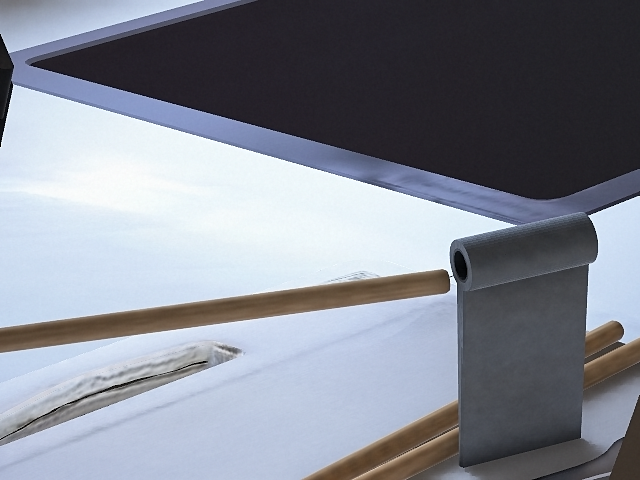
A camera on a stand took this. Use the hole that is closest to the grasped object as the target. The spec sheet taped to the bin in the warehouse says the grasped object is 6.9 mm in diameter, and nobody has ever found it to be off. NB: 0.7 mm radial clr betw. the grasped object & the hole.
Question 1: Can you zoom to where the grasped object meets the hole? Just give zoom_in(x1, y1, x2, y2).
zoom_in(370, 200, 520, 350)
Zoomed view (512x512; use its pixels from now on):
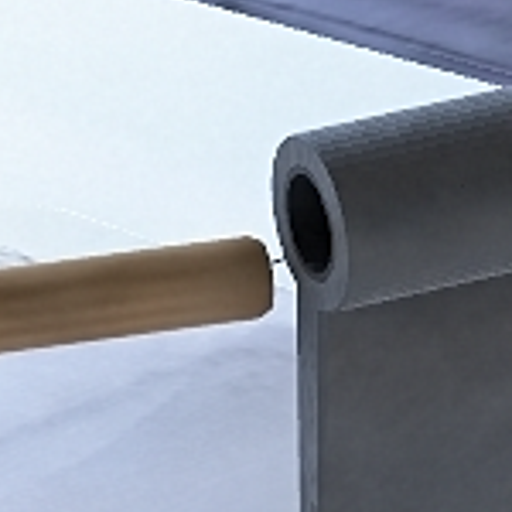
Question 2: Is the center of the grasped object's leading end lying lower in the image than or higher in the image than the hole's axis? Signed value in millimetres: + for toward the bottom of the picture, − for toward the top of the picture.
3.4
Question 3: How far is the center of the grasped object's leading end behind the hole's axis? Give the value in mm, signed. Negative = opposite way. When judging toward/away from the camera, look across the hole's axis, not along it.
8.7
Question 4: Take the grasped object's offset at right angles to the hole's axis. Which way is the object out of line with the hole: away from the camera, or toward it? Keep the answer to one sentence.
It is out of line away from the camera.
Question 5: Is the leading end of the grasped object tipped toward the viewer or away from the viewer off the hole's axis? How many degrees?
Toward, 8°
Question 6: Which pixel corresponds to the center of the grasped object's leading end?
[266, 275]
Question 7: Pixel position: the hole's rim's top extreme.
[297, 173]
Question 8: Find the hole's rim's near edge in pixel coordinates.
[328, 219]
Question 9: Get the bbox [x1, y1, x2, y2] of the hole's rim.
[287, 173, 331, 274]
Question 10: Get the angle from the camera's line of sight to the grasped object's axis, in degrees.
77°
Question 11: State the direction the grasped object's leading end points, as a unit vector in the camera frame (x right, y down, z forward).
[0.98, -0.13, 0.18]
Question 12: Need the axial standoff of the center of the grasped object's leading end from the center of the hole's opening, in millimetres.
1.2 mm
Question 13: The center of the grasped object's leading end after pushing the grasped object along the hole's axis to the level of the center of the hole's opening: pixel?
[279, 272]
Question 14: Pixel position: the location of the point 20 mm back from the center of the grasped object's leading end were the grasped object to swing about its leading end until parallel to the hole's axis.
[43, 325]
